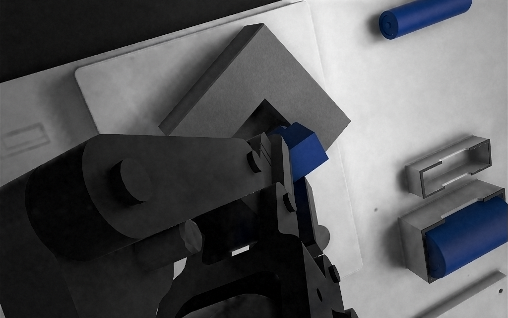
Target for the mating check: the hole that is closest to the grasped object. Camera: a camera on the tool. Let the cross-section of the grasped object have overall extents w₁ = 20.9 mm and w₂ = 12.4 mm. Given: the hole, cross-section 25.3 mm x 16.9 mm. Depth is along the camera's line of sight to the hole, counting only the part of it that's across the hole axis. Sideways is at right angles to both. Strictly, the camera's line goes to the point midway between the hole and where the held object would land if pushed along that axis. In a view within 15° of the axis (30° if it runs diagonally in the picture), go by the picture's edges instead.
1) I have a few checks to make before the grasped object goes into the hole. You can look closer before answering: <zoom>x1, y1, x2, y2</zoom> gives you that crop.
<zoom>180, 40, 330, 190</zoom>
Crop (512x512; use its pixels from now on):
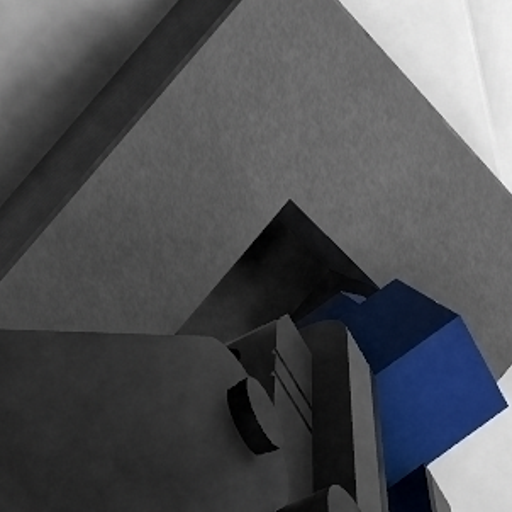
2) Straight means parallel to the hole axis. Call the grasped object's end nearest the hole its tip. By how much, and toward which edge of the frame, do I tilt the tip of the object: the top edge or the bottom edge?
5° toward the bottom edge
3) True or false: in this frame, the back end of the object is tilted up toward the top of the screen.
False
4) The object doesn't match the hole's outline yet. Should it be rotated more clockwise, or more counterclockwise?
It should be rotated more counterclockwise.
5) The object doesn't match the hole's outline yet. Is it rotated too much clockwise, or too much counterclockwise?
It's rotated too much clockwise.
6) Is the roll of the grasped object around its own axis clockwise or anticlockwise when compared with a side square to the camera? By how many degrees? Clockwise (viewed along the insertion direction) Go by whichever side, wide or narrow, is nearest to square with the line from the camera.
Clockwise, 18°
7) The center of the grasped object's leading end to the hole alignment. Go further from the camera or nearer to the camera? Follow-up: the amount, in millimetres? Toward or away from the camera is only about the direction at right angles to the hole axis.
Nearer, 5.4 mm
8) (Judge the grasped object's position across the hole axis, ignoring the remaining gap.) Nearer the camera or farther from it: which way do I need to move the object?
Nearer the camera.
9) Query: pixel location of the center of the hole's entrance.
(268, 324)
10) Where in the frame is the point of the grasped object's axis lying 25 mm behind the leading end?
(400, 416)
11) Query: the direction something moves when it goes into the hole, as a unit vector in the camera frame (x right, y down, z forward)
[-0.36, -0.24, 0.90]
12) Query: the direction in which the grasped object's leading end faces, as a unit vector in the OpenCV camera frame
[-0.32, -0.32, 0.89]
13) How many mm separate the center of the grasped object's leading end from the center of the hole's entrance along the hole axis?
3.0 mm
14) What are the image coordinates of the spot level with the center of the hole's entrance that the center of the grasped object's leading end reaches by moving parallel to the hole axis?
(304, 342)
